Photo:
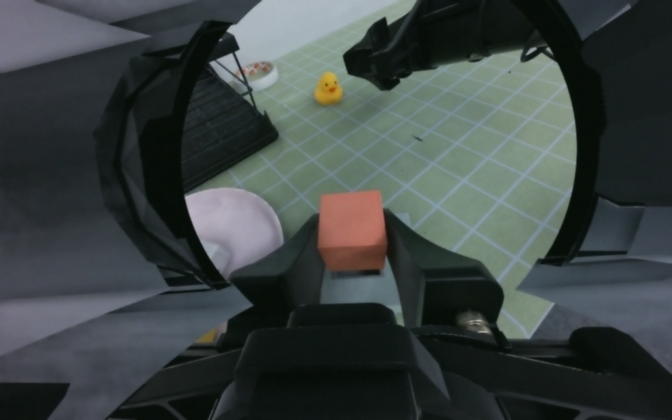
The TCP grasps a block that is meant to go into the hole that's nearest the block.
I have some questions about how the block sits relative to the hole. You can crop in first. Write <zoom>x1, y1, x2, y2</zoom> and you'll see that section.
<zoom>280, 200, 390, 310</zoom>
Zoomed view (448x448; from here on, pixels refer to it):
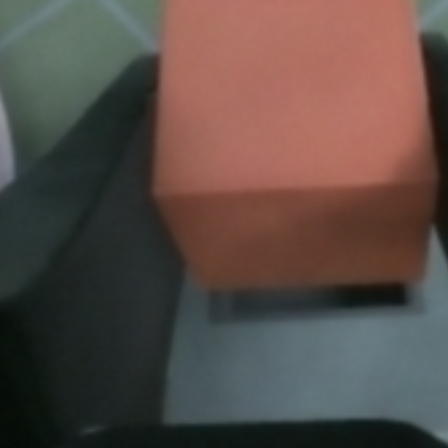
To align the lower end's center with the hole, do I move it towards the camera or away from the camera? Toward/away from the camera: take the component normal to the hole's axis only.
away
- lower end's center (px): [305, 183]
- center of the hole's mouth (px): [309, 217]
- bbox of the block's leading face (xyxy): [196, 86, 426, 291]
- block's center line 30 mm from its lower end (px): [290, 87]
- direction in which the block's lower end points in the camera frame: [0.14, 0.57, 0.81]
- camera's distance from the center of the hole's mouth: 17.3 cm
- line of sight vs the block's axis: 26°
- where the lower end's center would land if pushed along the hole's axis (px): [314, 242]
